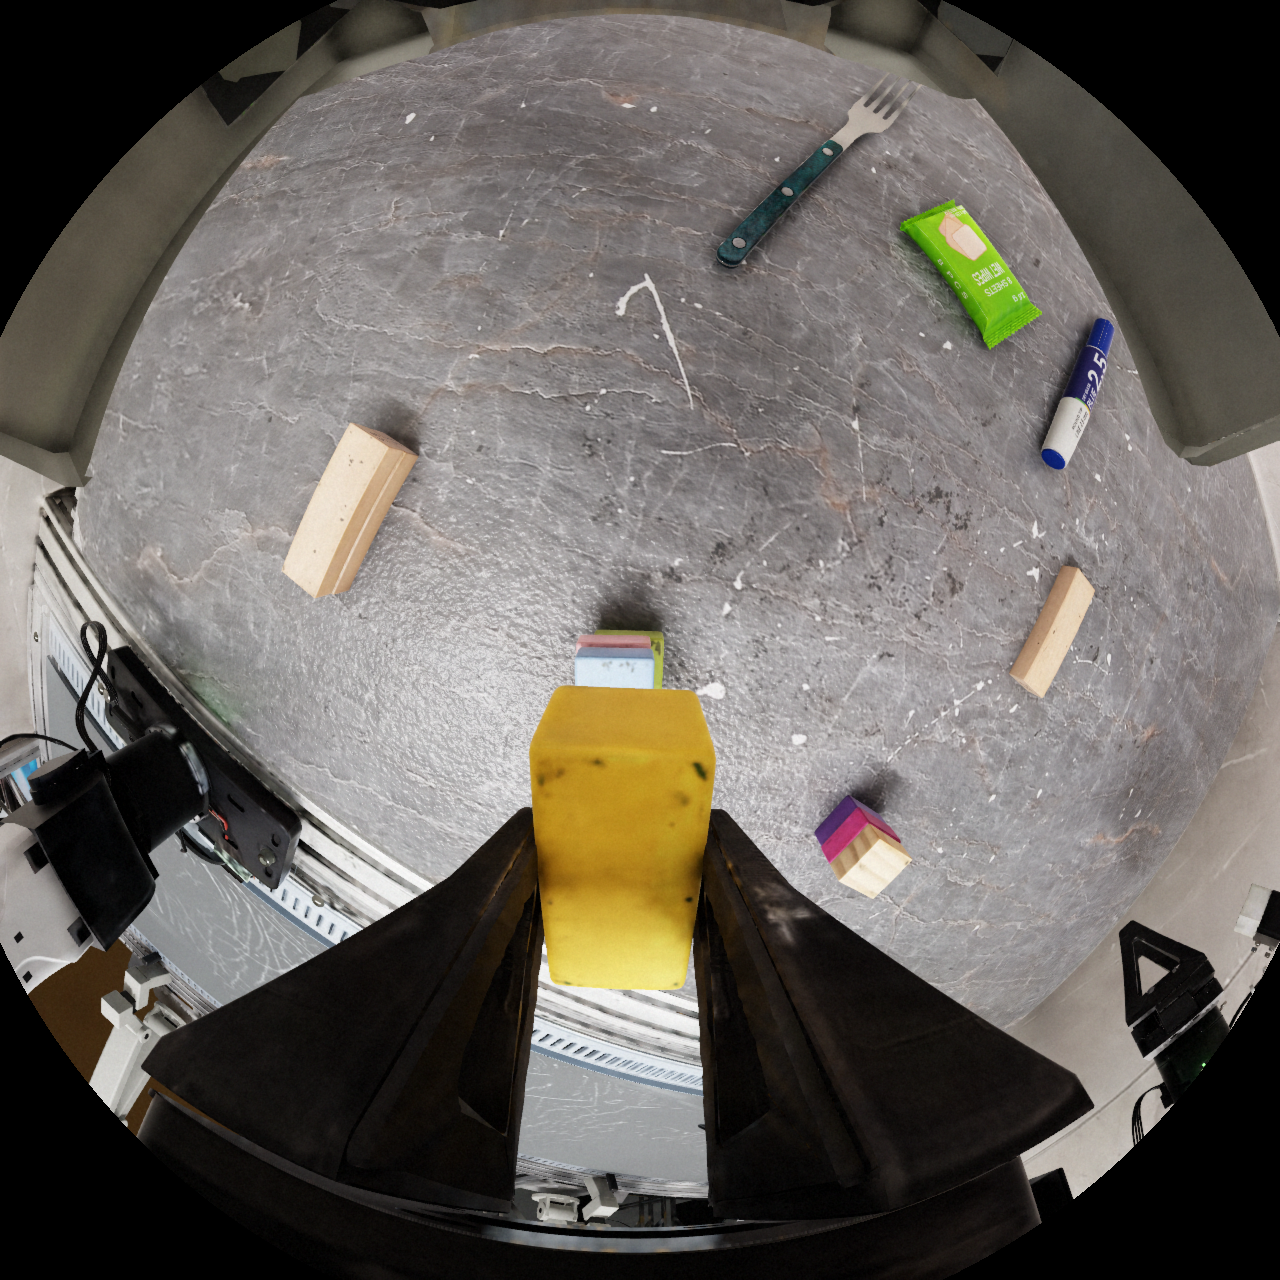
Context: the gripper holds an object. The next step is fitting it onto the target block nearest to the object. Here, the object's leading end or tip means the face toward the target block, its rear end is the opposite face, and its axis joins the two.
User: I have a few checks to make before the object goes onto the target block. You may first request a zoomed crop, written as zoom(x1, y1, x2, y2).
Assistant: zoom(410, 460, 1000, 1050)
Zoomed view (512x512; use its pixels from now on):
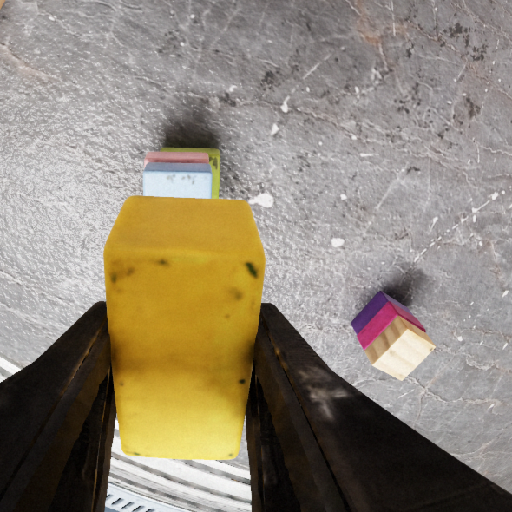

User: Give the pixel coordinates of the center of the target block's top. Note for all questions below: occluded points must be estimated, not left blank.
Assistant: (176, 239)

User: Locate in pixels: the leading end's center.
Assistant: (184, 302)

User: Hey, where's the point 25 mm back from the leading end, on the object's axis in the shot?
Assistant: (181, 366)

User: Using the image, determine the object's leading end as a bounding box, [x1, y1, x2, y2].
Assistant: [126, 192, 249, 383]

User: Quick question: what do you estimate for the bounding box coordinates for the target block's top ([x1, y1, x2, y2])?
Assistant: [142, 170, 212, 299]

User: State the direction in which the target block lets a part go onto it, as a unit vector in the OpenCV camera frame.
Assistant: [-0.01, -0.23, 0.97]

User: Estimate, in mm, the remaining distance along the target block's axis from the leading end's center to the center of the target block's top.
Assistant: 74.0 mm

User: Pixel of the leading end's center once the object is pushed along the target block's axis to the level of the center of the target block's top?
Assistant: (188, 204)

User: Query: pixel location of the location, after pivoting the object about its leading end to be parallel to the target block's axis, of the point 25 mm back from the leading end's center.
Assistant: (182, 366)

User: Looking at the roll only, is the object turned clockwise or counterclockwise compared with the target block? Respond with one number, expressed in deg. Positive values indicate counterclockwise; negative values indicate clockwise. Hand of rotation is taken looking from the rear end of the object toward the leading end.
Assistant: -0.8

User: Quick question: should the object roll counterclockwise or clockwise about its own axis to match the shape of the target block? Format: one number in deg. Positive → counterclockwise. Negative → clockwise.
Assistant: 0.8

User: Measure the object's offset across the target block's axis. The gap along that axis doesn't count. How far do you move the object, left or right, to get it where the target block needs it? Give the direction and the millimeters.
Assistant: 4.0 mm left

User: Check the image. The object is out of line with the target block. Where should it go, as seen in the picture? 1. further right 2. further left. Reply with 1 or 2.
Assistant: 2

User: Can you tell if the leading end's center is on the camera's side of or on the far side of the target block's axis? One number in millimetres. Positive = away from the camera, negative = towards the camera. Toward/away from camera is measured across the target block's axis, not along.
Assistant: -16.5
